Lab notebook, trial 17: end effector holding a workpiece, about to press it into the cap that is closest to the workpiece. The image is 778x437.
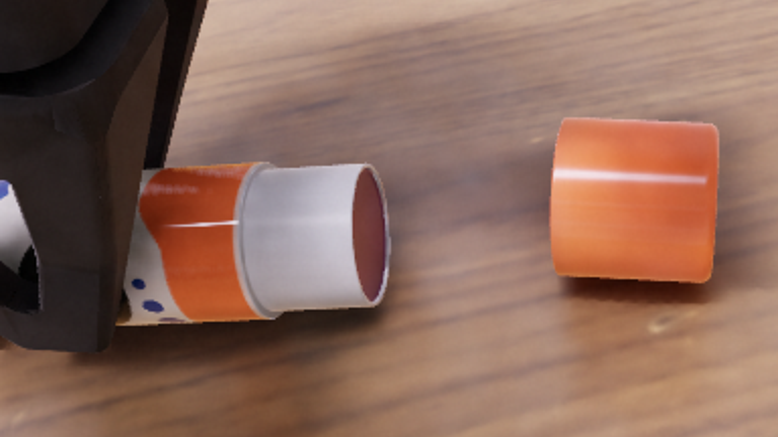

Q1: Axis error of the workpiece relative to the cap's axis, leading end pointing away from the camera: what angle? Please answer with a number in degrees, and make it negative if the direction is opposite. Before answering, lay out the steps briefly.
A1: Leading end at (372, 234)
50 mm back along its center line: (93, 249)
If it were straight, that would be at (111, 219)
The difference has a component of 19.3 px nearer to the camera
At about 3.82 px/mm, that's 19.3 / 3.82 = 5.1 mm
Its tail end leans asin(5.1 / 50) = 6° that way, so its leading end points further from the camera
Answer: 6
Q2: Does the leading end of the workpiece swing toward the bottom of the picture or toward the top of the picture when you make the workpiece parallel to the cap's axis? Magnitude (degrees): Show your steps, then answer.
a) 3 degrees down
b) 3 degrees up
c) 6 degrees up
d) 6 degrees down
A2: Leading end at (372, 234)
50 mm back along its center line: (93, 249)
If it were straight, that would be at (111, 219)
The difference has a component of 30.1 px toward the bottom of the picture
At about 5.61 px/mm, that's 30.1 / 5.61 = 5.4 mm
Its tail end leans asin(5.4 / 50) = 6° that way, so its leading end points toward the top of the picture
Answer: d
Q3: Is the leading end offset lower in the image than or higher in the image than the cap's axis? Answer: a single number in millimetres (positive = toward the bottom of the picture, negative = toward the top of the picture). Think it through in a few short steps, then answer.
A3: Leading end at (372, 234), cap at (563, 196)
Gap along the axis ≈ 31.0 mm
Pushed straight in, it lands at (553, 245)
Its miss has a component of 49.5 px toward the bottom of the picture
Scale that way ≈ 5.97 px/mm
Offset = 49.5 / 5.97 = 8.3 mm
Answer: 8.3
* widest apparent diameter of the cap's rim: 147 px
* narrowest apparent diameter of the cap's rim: 21 px
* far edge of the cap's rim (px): (572, 198)
